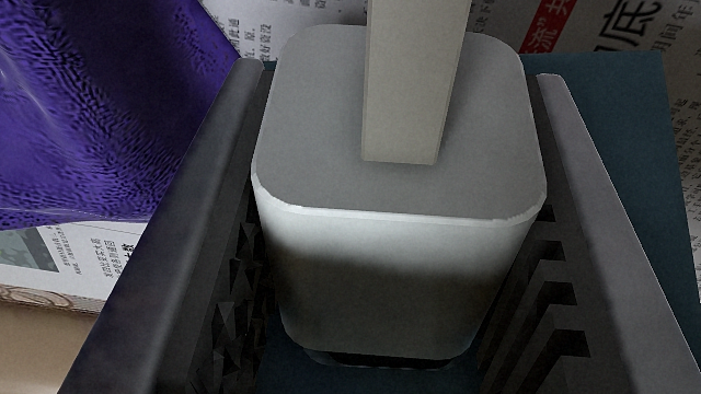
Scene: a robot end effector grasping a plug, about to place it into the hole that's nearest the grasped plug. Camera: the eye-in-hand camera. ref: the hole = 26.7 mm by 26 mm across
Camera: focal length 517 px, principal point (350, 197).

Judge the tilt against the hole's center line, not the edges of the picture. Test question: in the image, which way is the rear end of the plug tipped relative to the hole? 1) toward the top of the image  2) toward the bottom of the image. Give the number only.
1
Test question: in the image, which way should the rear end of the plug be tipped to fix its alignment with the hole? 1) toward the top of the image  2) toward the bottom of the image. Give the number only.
2
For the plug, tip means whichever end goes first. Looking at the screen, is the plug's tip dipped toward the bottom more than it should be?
Yes
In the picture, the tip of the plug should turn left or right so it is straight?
right
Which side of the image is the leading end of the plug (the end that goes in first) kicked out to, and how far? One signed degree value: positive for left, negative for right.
7°
